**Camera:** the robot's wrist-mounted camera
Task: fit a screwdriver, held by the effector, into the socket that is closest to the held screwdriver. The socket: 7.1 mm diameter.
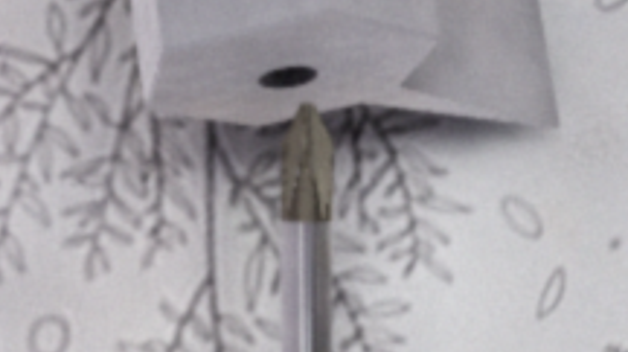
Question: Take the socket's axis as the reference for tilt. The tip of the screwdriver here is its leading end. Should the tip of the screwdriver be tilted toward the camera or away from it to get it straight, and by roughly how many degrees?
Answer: Away from the camera, 16°
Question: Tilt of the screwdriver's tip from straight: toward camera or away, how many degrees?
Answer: Toward, 16°
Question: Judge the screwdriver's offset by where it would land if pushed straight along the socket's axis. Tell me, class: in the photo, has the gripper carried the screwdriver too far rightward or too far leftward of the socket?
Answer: It has carried it too far rightward.
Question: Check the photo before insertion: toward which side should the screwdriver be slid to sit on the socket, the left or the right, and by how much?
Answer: The left, 2 mm
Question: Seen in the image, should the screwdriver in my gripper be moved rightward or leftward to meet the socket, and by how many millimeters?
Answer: Leftward, 2 mm
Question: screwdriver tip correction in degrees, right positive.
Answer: -9
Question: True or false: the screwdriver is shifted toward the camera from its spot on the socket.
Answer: True
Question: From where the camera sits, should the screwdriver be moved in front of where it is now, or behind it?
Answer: behind
